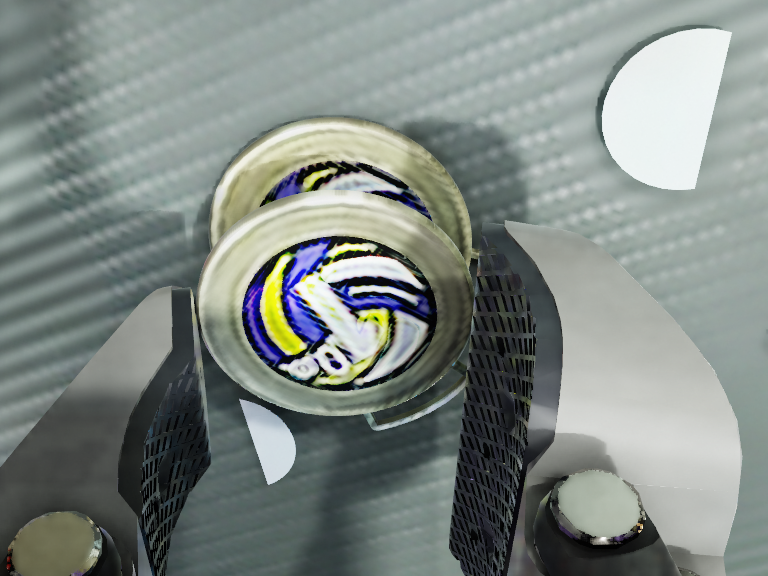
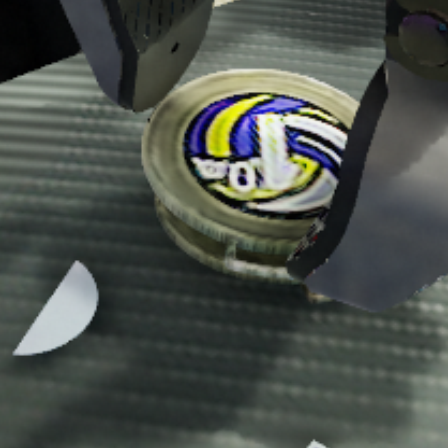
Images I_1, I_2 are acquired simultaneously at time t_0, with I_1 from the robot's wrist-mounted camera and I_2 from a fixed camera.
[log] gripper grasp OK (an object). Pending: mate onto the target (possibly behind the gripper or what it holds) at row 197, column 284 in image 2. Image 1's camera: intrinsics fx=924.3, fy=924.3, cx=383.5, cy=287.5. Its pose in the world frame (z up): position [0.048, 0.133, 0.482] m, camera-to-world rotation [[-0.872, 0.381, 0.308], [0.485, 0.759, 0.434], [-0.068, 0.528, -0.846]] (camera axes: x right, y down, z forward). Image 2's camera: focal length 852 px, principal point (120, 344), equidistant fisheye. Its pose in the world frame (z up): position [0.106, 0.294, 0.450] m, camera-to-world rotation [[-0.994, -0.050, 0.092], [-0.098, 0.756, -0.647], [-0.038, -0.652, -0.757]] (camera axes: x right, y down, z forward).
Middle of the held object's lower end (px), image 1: (345, 317)
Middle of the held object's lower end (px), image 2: (273, 167)
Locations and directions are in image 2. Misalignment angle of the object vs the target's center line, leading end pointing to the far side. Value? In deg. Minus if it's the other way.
6
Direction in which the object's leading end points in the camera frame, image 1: [-0.03, -0.59, 0.81]
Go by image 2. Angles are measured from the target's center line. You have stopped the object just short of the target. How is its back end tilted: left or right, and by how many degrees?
Right, 3°
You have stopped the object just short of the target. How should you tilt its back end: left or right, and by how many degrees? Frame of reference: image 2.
Left, 3°
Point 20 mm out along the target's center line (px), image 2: (296, 92)
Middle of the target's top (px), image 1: (352, 252)
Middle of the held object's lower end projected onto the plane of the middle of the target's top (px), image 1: (352, 282)
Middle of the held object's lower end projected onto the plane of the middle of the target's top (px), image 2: (268, 215)
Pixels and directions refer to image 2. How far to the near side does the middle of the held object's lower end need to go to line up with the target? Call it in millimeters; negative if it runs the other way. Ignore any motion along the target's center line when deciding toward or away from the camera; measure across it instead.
-4.9
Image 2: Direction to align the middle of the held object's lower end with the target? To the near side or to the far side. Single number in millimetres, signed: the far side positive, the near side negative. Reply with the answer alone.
4.9
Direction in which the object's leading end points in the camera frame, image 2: [0.00, 0.56, 0.83]
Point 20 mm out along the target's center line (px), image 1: (337, 327)
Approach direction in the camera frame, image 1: [0.07, -0.53, 0.85]
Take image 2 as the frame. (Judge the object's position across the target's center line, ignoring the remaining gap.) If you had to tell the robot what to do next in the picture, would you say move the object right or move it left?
I'd say move it right.
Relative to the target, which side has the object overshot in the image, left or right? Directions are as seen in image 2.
Left
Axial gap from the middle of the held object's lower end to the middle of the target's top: 9.6 mm
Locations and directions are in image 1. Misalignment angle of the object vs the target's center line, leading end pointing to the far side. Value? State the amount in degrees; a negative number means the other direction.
-3
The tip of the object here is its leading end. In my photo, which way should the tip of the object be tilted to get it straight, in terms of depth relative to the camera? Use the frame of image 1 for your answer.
Away from the camera
